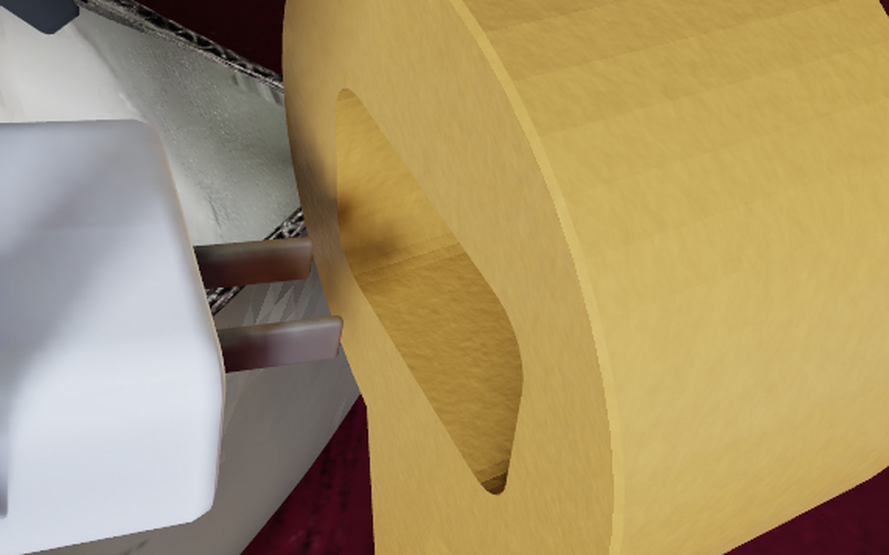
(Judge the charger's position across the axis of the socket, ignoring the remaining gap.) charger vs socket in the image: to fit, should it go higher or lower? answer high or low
low
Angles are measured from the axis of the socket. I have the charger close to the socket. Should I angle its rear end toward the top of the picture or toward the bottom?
Bottom
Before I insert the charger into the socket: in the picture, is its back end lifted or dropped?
Lifted
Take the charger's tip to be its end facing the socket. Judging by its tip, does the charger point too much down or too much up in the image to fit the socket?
down
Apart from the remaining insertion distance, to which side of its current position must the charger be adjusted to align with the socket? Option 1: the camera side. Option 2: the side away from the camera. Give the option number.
1
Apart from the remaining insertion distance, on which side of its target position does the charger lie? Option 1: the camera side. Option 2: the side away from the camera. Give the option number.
2
